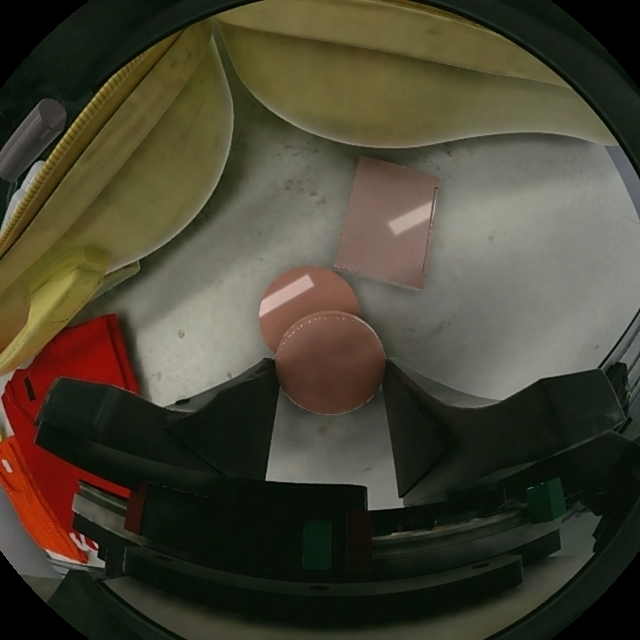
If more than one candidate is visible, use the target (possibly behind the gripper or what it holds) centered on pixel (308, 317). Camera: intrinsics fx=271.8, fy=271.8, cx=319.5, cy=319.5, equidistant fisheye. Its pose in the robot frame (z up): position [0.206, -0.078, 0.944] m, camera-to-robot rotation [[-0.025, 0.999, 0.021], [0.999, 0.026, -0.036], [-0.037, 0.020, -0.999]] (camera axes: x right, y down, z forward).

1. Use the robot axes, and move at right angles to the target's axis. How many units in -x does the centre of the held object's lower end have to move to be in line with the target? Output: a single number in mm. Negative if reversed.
23.9

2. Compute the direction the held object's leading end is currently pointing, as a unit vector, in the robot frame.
[-0.23, -0.02, -0.97]

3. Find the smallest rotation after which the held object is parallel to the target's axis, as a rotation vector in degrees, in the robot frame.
[1, -13, 0]

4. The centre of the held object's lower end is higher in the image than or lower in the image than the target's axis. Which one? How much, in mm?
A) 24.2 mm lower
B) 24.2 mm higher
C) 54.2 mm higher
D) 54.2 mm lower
A

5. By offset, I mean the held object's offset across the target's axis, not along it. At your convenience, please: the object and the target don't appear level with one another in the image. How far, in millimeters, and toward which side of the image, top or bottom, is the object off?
Toward the bottom, 24.2 mm

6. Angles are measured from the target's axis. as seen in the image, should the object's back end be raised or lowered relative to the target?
it should be raised.

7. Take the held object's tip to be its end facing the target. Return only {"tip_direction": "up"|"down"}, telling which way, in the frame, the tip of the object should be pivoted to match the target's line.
{"tip_direction": "down"}

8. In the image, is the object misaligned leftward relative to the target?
No

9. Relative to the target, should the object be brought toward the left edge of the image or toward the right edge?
It should be brought toward the left edge.

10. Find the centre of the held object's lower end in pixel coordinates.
(330,362)

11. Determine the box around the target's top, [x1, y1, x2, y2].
[258, 265, 360, 368]

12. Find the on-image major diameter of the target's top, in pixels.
103 px

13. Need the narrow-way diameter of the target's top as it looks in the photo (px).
101 px

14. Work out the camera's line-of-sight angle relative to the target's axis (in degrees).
5 degrees

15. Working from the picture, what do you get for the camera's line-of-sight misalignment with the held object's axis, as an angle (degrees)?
23 degrees

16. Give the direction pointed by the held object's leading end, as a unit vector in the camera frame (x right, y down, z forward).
[0.02, -0.25, 0.97]

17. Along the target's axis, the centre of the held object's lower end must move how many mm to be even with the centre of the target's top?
Can't tell exactly from nearly end-on: probably 0 to 10 mm. A look from the side would help.

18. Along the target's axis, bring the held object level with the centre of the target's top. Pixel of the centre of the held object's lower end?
(330,360)
